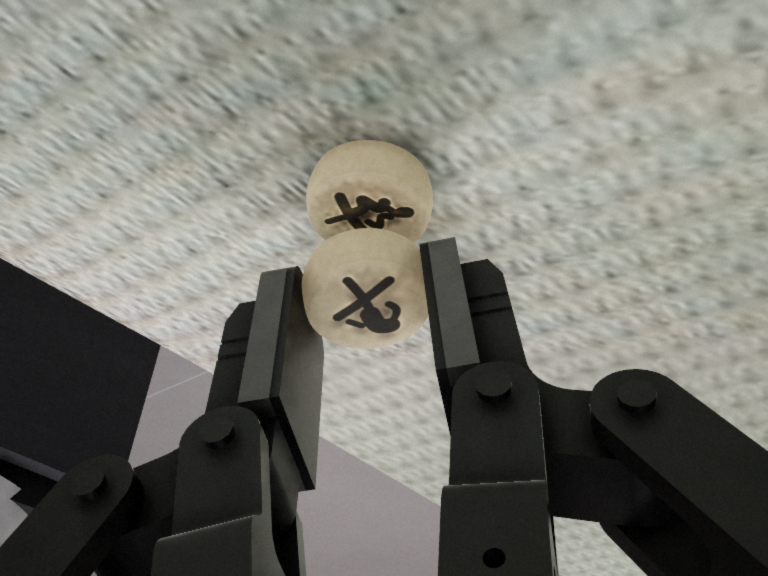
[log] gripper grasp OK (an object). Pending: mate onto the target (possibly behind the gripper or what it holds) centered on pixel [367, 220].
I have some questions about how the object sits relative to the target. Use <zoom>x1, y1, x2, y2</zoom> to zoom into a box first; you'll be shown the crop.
<zoom>270, 100, 510, 340</zoom>
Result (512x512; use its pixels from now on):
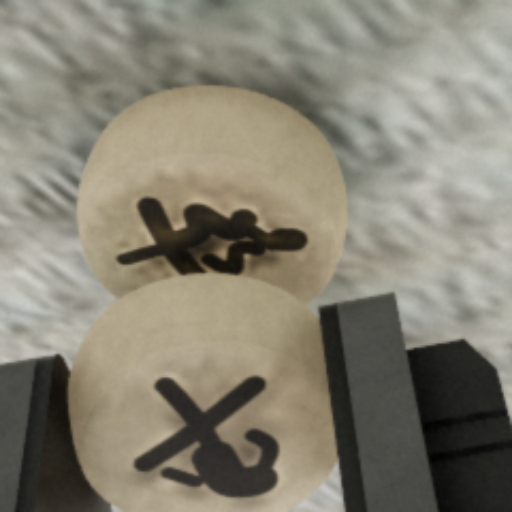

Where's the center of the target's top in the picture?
(207,256)

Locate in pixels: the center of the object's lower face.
(205,364)

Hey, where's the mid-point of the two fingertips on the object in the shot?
(212,457)

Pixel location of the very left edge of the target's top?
(78,241)

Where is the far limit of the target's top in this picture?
(199,337)

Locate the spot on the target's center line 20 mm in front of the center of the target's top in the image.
(188,432)

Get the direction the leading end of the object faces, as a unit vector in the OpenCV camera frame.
[-0.06, -0.71, 0.70]

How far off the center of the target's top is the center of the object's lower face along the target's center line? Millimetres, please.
8.0 mm

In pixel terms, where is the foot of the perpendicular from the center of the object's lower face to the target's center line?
(200,323)

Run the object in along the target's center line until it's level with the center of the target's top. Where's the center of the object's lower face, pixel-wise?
(212,297)

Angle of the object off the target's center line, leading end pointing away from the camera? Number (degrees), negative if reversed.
8

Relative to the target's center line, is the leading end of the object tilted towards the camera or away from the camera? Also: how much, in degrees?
away, 8°

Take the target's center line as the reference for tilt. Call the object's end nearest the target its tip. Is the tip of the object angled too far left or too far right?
Too far left

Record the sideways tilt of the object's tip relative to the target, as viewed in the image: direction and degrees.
Left, 7°

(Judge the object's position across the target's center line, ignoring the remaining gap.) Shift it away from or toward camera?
Toward

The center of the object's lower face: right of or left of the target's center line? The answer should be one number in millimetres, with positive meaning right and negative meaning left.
0.8

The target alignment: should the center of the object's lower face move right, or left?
left
